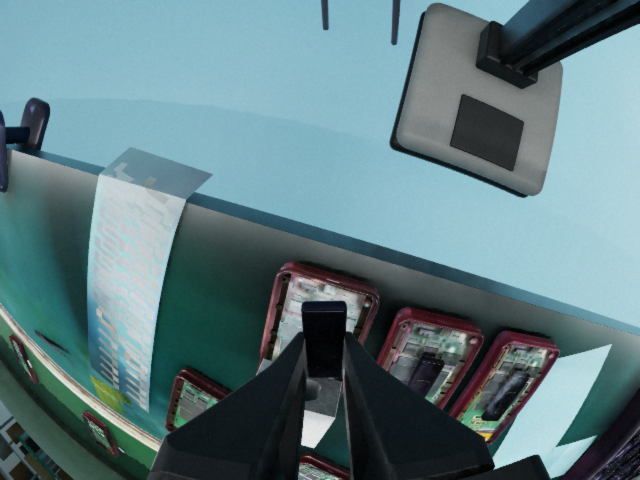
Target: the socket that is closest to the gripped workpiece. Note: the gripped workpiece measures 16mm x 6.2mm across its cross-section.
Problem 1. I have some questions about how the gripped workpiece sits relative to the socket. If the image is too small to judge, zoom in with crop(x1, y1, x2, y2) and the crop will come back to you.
crop(220, 290, 380, 450)
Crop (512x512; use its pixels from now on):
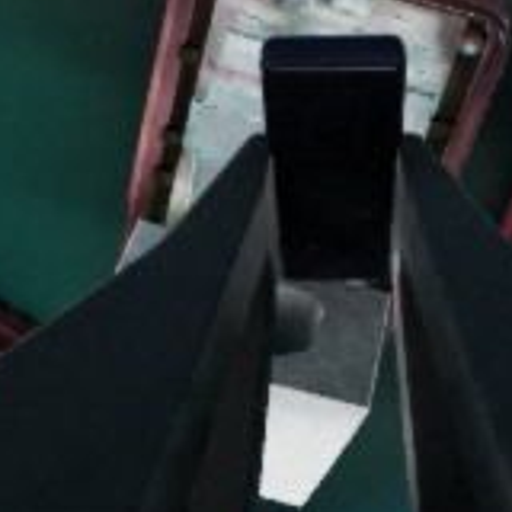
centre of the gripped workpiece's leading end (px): (335, 269)
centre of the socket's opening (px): (244, 309)
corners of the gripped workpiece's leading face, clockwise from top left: (280, 254), (390, 253), (392, 284), (279, 285)
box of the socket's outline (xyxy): [168, 260, 321, 355]
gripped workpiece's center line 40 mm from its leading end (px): (333, 83)
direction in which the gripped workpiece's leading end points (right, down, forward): [0.02, 0.85, 0.52]
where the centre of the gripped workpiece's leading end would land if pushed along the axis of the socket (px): (332, 276)

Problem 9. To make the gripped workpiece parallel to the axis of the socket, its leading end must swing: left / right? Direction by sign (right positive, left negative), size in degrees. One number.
-12

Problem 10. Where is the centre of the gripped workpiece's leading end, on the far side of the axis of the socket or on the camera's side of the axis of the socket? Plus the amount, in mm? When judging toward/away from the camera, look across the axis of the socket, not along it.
far side, 10.4 mm

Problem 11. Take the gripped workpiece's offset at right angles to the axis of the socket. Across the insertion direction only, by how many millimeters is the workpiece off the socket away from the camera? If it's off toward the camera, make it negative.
+10.4 mm

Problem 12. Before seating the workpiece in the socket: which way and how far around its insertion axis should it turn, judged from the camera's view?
clockwise 12°

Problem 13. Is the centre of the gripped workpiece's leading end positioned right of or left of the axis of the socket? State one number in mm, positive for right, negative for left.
10.1

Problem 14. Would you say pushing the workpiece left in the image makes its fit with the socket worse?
No
